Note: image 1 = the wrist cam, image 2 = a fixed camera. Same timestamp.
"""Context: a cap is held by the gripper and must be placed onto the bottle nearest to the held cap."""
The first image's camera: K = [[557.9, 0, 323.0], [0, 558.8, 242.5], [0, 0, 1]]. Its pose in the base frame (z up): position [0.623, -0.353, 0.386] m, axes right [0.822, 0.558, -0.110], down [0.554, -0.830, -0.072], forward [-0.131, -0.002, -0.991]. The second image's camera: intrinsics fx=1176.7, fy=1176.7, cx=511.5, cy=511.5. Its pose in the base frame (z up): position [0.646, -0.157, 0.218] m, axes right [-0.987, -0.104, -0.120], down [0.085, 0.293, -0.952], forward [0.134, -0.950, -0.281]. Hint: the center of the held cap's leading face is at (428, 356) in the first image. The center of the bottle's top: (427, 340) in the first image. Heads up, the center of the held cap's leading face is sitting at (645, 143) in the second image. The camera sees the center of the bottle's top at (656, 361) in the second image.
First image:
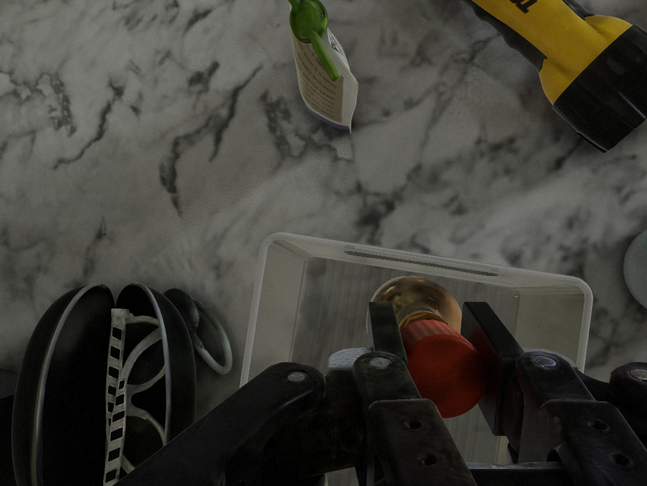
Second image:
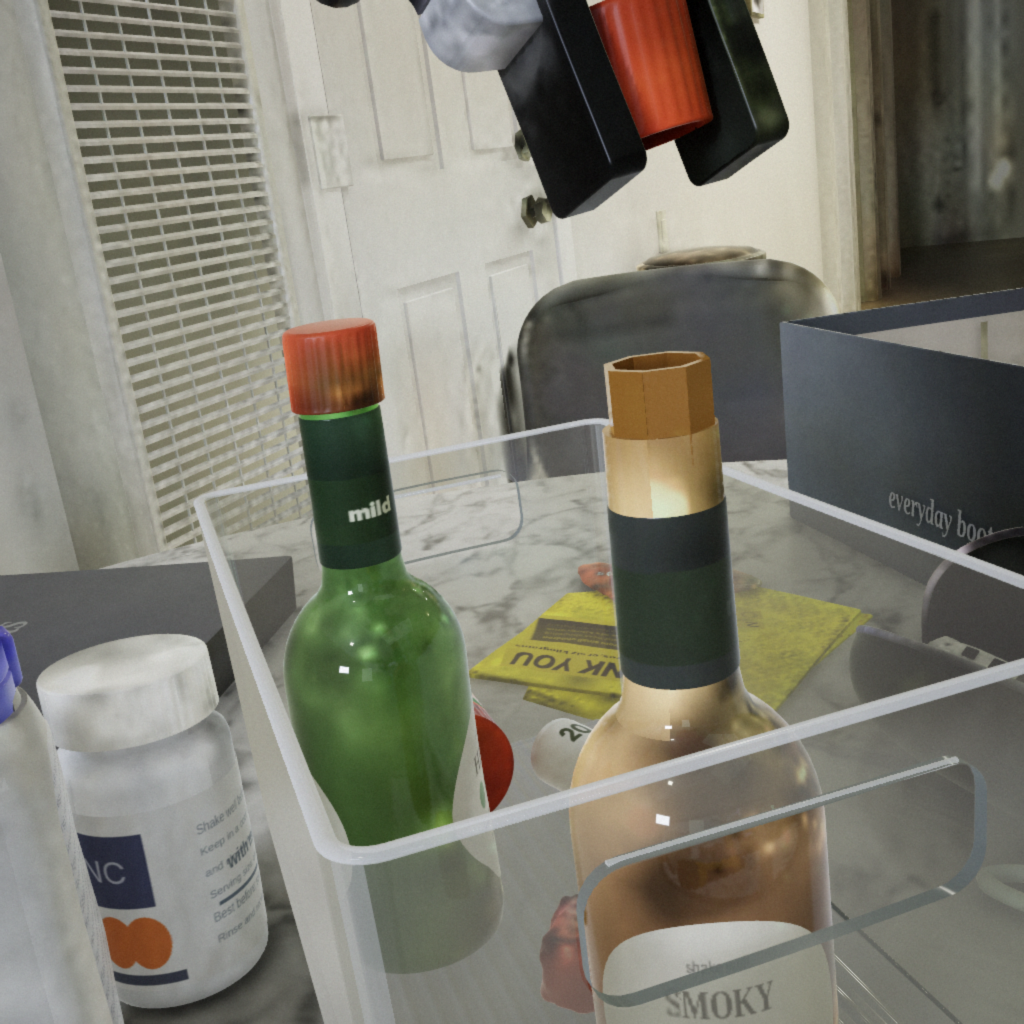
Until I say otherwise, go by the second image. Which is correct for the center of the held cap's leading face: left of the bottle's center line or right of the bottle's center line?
right

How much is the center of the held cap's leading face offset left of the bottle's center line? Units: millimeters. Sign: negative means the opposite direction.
-1

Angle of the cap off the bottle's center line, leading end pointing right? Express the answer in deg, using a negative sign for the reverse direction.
12

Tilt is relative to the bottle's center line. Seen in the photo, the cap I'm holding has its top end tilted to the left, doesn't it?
Yes

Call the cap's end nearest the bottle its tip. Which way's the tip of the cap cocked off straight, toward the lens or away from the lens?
Toward

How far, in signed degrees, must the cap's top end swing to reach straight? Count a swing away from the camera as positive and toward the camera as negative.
-6°

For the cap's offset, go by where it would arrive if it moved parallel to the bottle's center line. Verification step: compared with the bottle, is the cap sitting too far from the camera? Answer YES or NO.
YES

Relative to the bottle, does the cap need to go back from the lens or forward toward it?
Forward toward the lens, 2 mm.
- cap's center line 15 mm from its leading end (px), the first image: (439, 375)
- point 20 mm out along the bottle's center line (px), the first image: (431, 347)
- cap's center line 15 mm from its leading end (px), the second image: (618, 54)
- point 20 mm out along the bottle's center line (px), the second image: (646, 244)
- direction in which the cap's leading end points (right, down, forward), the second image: [0.32, 0.94, 0.15]
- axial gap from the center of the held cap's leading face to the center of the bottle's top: 36 mm
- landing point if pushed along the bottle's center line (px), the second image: (664, 358)
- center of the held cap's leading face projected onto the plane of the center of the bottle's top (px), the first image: (420, 343)

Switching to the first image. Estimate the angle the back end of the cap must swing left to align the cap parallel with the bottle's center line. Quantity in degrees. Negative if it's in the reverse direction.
7
